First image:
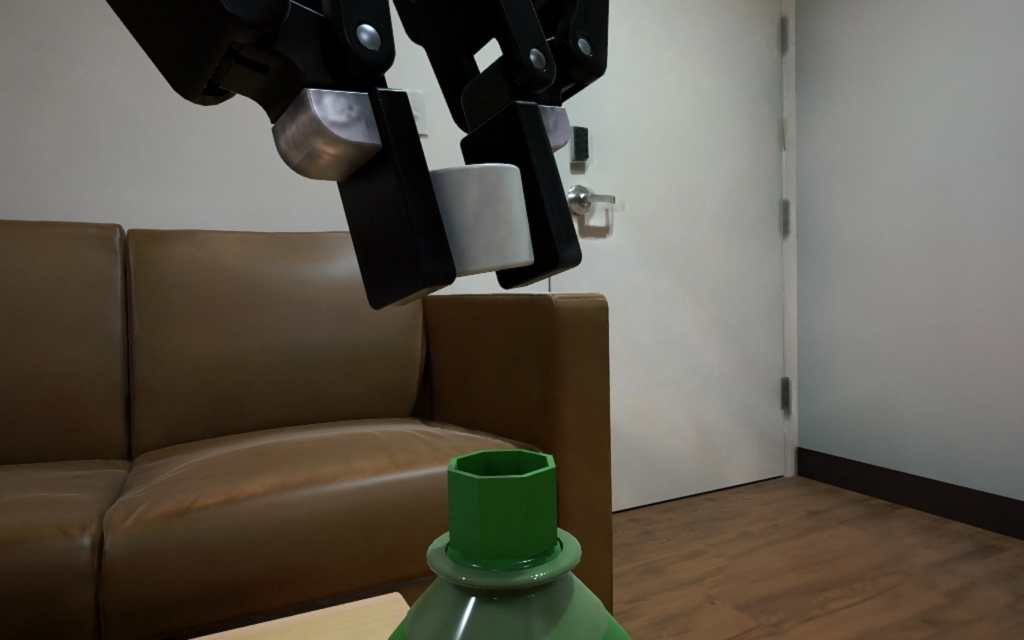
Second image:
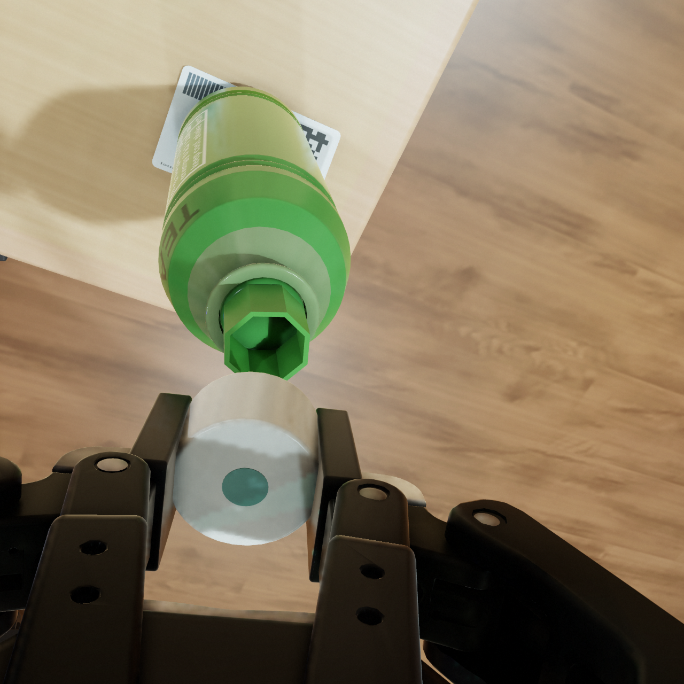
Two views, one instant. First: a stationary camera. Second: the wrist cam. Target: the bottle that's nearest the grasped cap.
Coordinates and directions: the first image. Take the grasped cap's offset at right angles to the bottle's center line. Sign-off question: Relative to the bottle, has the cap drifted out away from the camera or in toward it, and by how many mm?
In toward the camera, 1.6 mm
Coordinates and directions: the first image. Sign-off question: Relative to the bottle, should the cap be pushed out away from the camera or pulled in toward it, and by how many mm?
Out away from the camera, 1.6 mm
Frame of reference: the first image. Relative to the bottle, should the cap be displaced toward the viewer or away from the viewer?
Away from the viewer
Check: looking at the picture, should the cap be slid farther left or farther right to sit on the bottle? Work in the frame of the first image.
Farther right
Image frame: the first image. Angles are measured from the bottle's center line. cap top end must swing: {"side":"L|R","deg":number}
{"side":"R","deg":8}
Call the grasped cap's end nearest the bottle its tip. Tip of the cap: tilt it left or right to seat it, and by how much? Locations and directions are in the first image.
Left by 8°
